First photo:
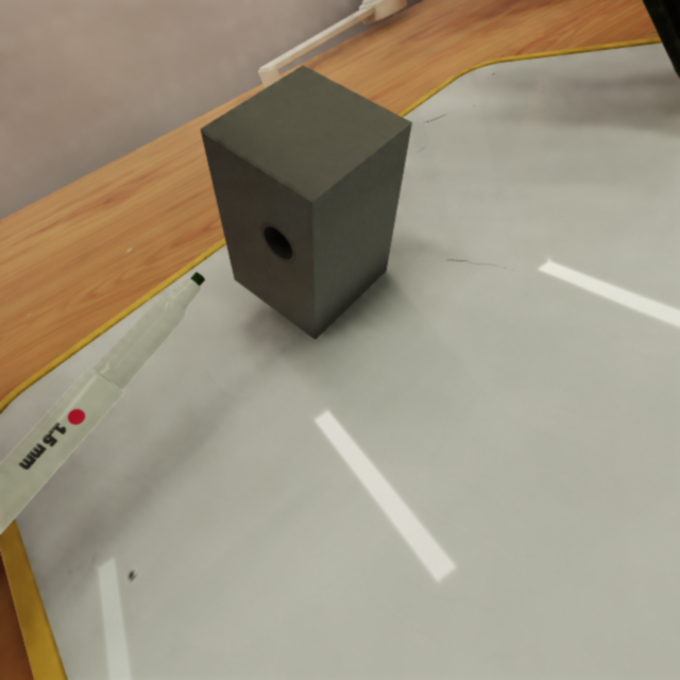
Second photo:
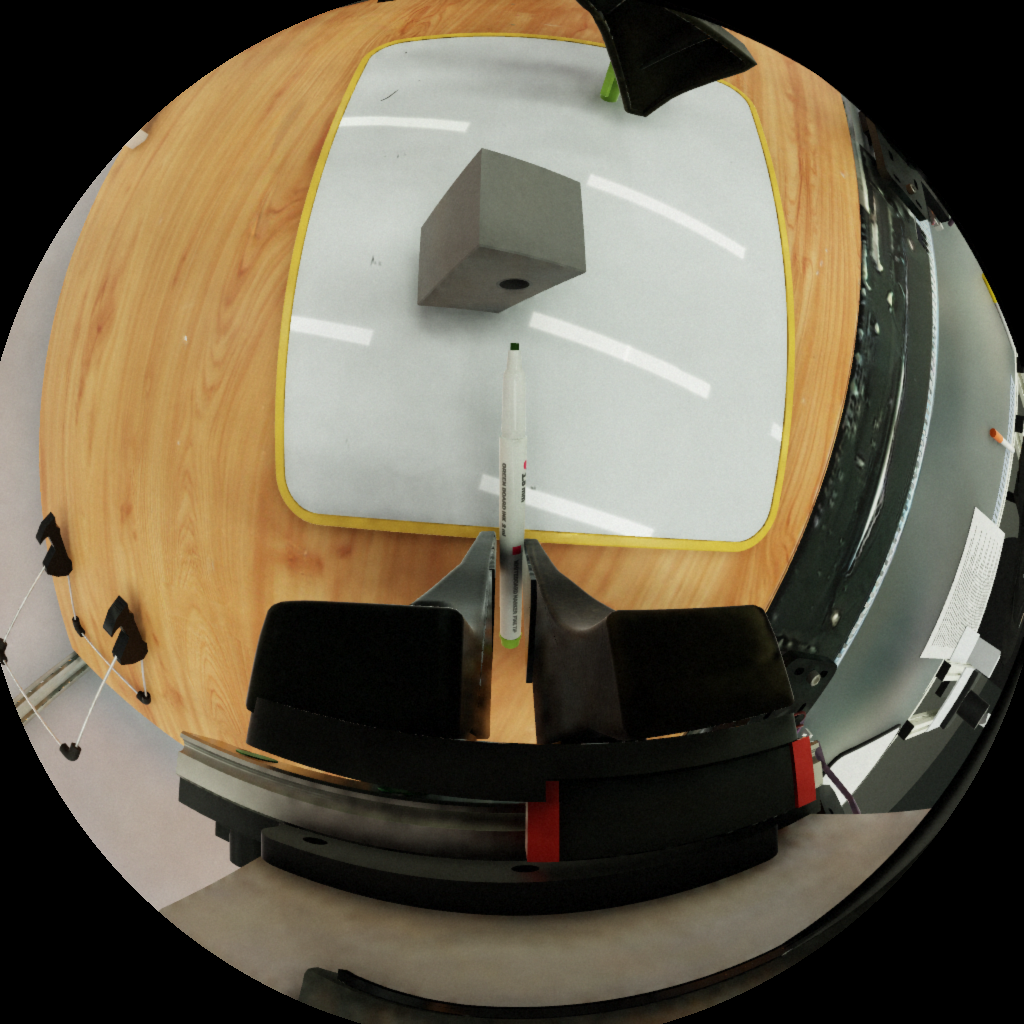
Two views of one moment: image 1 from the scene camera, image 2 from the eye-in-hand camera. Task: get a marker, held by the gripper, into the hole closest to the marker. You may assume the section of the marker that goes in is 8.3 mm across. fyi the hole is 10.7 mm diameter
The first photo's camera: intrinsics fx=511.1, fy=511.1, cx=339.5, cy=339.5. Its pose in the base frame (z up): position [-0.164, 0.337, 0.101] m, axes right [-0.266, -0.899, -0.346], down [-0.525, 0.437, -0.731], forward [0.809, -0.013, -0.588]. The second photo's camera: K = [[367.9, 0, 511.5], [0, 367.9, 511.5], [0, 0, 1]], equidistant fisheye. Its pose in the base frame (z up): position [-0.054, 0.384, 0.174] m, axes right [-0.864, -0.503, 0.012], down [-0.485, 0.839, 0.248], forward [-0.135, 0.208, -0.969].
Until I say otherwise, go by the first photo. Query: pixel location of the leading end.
(200, 276)
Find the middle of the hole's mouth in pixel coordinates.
(278, 243)
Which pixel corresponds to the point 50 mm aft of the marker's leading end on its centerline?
(52, 441)
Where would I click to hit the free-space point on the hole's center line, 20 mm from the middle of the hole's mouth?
(224, 286)
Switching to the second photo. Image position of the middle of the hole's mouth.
(514, 284)
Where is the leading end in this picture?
(514, 343)
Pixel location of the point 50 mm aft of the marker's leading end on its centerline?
(512, 482)
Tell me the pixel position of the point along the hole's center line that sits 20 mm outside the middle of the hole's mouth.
(514, 335)
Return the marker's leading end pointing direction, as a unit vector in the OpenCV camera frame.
[0.01, -0.91, -0.43]
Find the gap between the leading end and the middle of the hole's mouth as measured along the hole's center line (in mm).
24.0 mm
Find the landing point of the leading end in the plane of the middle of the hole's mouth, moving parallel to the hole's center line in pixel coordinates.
(514, 278)
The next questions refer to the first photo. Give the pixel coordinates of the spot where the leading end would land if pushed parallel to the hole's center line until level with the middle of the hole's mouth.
(267, 223)
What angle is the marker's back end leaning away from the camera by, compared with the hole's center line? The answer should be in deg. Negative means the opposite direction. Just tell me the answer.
5
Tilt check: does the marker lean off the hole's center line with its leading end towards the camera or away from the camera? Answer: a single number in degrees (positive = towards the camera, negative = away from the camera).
5
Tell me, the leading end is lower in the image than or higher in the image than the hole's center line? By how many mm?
higher, 5.8 mm
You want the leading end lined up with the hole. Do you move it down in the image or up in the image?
down
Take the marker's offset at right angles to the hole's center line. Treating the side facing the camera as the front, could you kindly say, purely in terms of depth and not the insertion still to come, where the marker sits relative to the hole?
In front of it
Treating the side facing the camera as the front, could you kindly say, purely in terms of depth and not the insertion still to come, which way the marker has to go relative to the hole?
Toward the back
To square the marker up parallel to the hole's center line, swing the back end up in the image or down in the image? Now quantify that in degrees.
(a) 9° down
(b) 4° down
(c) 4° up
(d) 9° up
d
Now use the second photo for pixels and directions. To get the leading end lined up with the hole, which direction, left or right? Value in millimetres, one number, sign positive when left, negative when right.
0.0
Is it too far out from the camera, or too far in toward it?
Too far in toward the camera, 6.3 mm.
